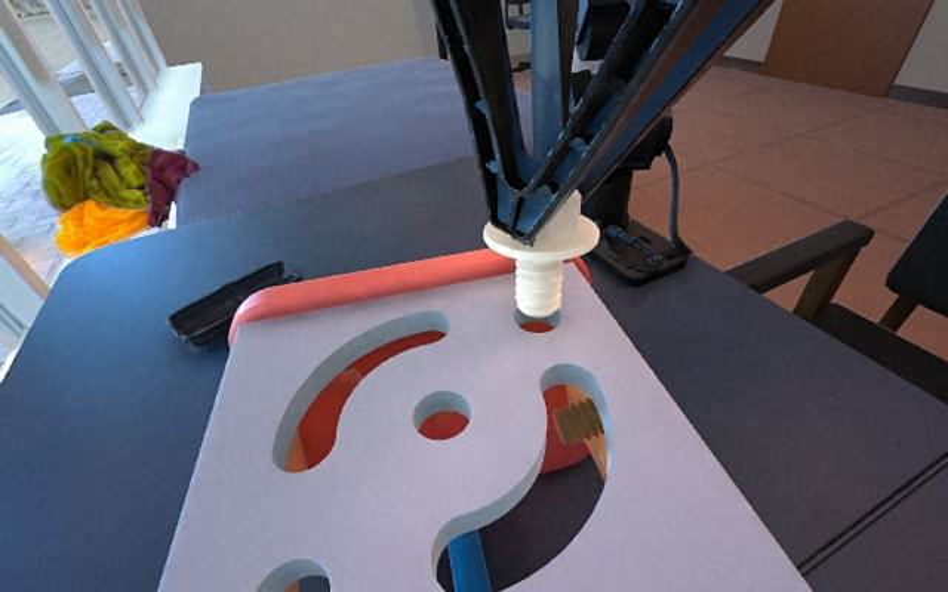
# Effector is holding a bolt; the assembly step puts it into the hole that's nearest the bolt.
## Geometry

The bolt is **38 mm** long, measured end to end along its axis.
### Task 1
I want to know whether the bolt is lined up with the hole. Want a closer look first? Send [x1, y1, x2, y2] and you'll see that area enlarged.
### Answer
[480, 190, 640, 350]
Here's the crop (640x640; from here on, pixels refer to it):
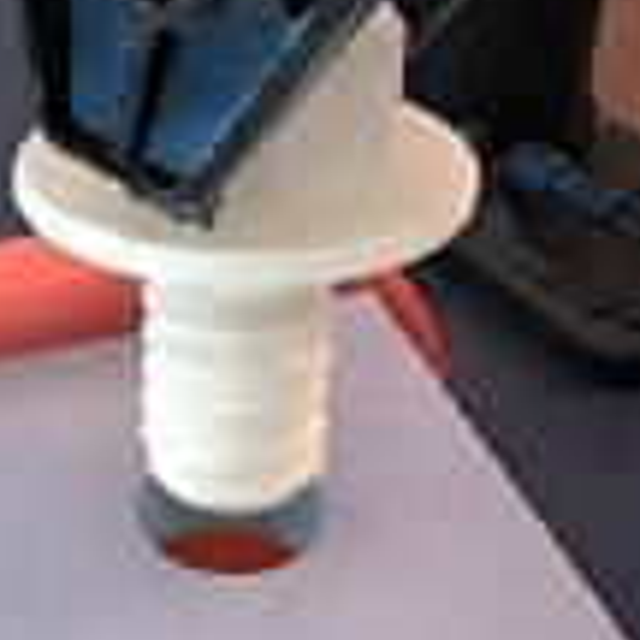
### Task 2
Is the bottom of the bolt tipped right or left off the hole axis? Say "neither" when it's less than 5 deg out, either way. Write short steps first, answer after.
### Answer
Bottom at (231, 477)
20 mm back along its center line: (239, 251)
If it were straight, that would be at (236, 269)
The difference has a component of 2.4 px right
At about 13.77 px/mm, that's 2.4 / 13.77 = 0.2 mm
Its tail end leans asin(0.2 / 20) = 1° that way, so its bottom points left
Answer: neither
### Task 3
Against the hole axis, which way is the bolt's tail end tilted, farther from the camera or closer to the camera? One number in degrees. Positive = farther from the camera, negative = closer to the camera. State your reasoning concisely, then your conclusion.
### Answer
Bottom at (231, 477)
20 mm back along its center line: (239, 251)
If it were straight, that would be at (236, 269)
The difference has a component of 21.0 px farther from the camera
At about 7.63 px/mm, that's 21.0 / 7.63 = 2.8 mm
Its tail end leans asin(2.8 / 20) = 8° that way, so its bottom points closer to the camera
Answer: 8
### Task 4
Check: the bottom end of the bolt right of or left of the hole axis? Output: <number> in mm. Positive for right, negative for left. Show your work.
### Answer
Bottom at (231, 477), hole at (229, 508)
Gap along the axis ≈ 4.0 mm
Pushed straight in, it lands at (230, 514)
Its miss has a component of 0.6 px right
Scale that way ≈ 12.37 px/mm
Offset = 0.6 / 12.37 = 0.0 mm
Answer: 0.0
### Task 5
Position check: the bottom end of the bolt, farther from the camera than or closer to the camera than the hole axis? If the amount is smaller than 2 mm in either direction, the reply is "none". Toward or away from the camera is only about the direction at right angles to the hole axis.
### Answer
none
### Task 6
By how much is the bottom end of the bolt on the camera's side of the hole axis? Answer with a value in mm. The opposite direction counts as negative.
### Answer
0.7
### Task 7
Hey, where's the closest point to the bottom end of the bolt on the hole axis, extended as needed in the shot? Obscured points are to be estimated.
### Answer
(230, 471)
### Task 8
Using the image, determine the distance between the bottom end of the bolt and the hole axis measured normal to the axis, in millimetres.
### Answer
0.7
